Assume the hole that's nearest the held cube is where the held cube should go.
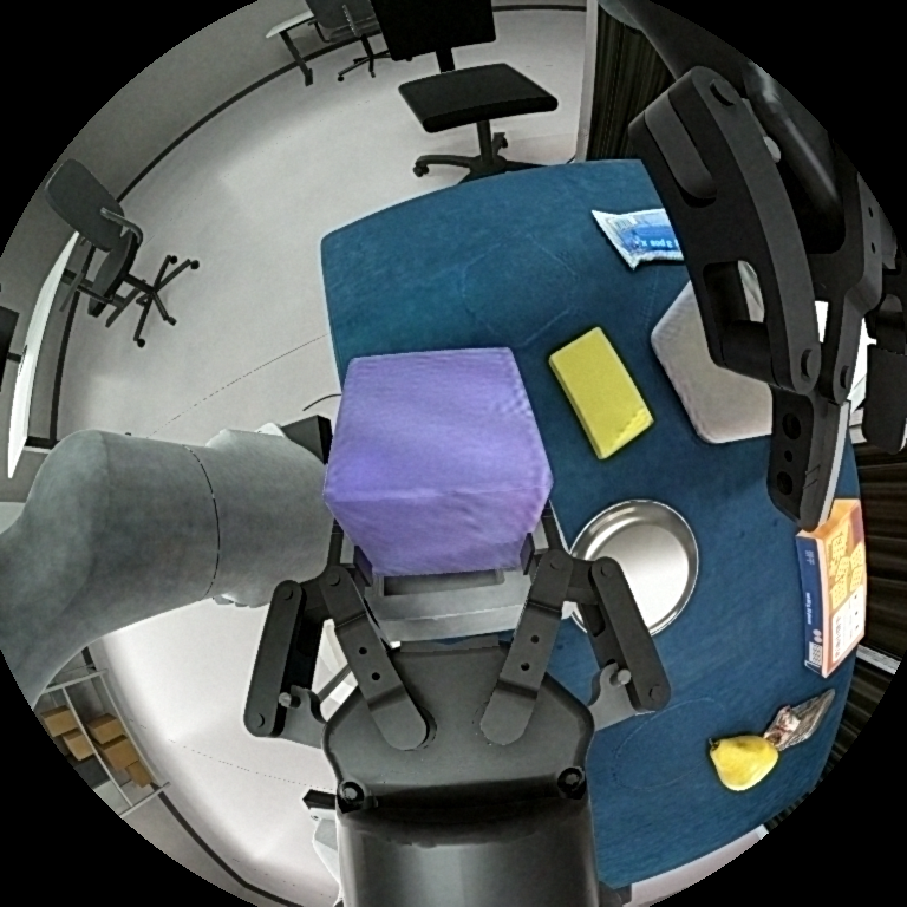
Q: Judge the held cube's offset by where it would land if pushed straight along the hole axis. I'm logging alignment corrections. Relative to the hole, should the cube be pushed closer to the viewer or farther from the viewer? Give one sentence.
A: It should be pushed farther from the viewer.
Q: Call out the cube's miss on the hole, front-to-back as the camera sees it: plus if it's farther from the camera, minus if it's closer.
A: -3.3 mm
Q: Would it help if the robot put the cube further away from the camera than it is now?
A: Yes
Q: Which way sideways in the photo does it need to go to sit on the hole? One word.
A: left
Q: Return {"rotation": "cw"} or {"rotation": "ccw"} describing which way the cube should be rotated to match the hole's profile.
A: {"rotation": "ccw"}
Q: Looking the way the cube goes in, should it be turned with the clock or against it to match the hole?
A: Against it
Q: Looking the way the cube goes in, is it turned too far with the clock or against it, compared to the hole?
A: With it
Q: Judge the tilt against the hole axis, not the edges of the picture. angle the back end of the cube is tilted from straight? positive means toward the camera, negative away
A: +10°
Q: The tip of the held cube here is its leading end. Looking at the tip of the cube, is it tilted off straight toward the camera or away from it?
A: Away
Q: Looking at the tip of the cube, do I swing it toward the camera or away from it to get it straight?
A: Toward
